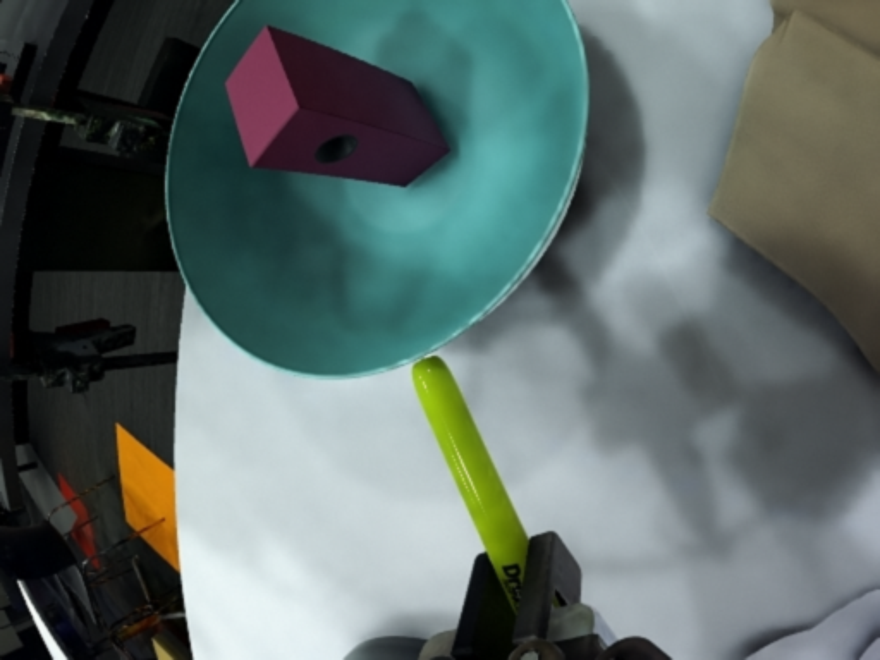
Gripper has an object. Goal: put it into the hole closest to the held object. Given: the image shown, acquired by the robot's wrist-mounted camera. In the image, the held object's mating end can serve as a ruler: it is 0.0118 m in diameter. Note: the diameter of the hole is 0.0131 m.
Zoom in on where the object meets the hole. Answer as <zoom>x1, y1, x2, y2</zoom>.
<zoom>120, 0, 590, 470</zoom>
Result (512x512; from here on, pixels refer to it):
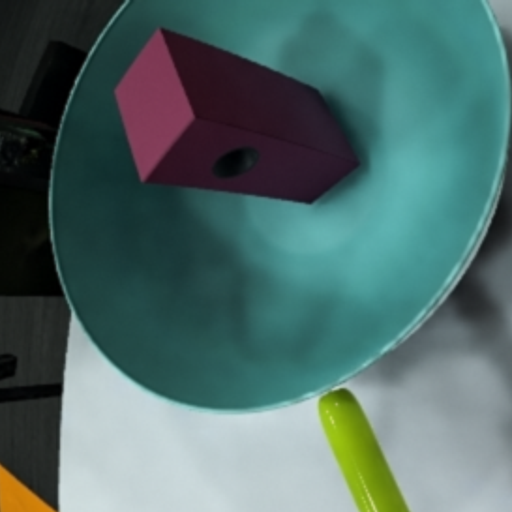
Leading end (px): [332, 393]
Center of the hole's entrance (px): [235, 163]
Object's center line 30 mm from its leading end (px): [379, 499]
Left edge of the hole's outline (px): [216, 172]
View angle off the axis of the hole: 57 degrees
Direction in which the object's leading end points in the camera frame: [-0.40, -0.87, 0.27]
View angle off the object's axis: 77 degrees
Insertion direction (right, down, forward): [-0.42, -0.90, 0.11]
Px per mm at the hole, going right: 3.3
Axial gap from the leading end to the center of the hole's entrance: 75.1 mm
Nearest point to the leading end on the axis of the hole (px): [338, 391]
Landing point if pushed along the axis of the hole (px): [230, 164]
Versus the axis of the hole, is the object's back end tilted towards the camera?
Yes
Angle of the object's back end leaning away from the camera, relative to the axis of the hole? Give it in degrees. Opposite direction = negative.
-9
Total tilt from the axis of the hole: 9 degrees
